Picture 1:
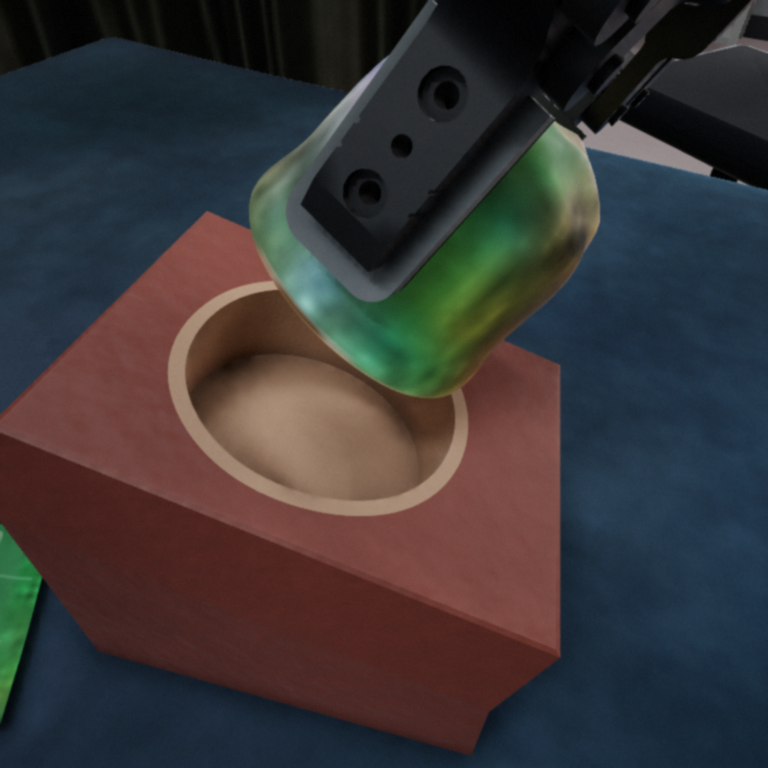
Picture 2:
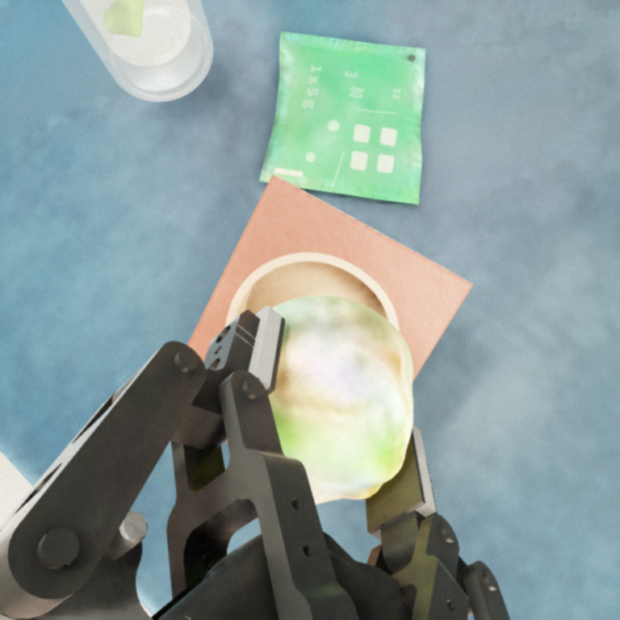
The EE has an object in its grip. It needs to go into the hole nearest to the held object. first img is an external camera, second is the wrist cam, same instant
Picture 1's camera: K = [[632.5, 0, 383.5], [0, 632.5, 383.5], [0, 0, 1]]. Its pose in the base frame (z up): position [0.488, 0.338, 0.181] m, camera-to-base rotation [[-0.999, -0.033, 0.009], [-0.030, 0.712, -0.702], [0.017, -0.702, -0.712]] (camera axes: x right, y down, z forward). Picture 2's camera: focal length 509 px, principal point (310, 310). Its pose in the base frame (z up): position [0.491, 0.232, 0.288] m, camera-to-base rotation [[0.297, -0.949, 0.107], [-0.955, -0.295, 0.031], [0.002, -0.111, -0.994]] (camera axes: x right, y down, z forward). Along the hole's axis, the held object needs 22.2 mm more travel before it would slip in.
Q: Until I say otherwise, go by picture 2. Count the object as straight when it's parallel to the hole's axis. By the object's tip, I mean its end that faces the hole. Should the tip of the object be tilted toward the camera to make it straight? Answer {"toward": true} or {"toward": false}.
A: {"toward": false}
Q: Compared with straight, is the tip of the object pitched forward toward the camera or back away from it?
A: The tip is pitched forward toward the camera.
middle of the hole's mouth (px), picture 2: (311, 338)
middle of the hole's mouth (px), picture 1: (328, 380)
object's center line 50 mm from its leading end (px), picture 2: (314, 471)
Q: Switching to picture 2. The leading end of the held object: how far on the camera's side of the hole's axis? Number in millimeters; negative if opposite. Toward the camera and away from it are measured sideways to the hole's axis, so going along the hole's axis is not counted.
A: -1.1
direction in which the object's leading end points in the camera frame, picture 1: [-0.67, 0.58, 0.46]
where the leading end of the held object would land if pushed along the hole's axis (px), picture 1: (331, 360)
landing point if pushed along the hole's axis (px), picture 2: (327, 343)
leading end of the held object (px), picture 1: (360, 288)
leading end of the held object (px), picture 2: (326, 359)
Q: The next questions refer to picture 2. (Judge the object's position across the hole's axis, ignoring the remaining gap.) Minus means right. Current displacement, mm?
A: -7.1 mm
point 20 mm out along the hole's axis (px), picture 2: (308, 352)
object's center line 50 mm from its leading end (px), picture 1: (542, 109)
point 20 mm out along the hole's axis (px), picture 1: (355, 316)
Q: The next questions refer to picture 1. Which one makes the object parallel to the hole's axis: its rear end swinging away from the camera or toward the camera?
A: toward
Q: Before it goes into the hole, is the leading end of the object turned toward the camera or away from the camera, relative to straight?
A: toward
